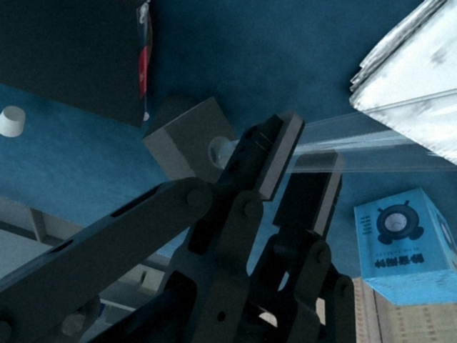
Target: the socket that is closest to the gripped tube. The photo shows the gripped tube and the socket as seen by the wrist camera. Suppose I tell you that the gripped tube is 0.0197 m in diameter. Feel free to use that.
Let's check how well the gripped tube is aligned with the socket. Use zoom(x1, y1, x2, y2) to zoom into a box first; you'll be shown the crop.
zoom(170, 110, 270, 210)
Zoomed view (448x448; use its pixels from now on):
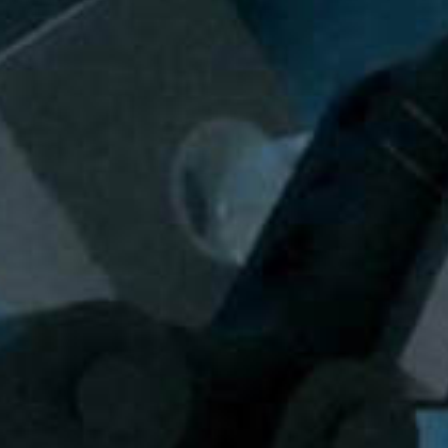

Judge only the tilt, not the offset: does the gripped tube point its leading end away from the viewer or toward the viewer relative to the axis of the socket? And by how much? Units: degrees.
away, 10°

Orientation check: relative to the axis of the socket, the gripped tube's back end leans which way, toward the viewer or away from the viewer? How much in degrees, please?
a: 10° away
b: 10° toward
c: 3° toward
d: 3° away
b

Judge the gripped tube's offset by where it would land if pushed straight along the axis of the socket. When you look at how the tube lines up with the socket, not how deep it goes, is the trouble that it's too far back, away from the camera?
No

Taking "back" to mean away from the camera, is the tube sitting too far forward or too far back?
too far forward
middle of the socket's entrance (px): (235, 191)
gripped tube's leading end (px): (278, 212)
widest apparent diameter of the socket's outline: 135 px
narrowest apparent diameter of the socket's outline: 108 px
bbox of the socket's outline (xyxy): [178, 124, 288, 258]
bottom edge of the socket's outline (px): (250, 257)
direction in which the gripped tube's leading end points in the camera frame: [-0.46, 0.01, 0.89]
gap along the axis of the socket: 18 mm
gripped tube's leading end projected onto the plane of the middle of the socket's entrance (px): (206, 228)
